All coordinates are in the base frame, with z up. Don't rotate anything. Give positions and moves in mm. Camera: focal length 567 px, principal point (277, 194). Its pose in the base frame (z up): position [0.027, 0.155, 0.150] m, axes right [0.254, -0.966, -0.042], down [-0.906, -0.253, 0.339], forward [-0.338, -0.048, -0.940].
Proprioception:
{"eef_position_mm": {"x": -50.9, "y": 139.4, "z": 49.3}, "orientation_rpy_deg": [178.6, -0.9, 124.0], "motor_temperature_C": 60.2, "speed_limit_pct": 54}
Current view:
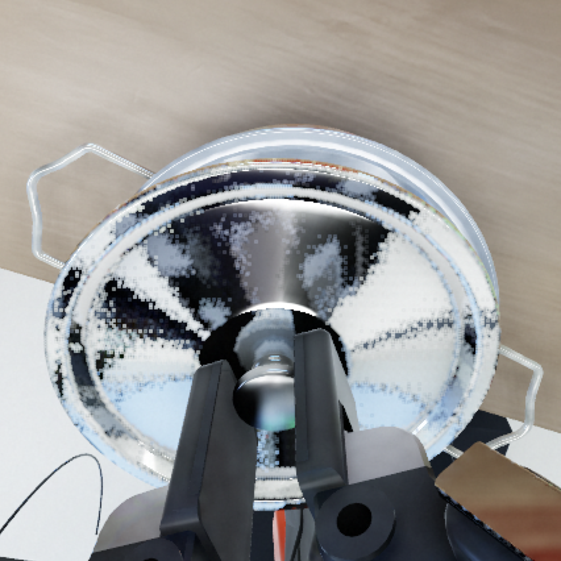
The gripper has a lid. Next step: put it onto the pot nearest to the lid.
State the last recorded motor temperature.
60.2 C
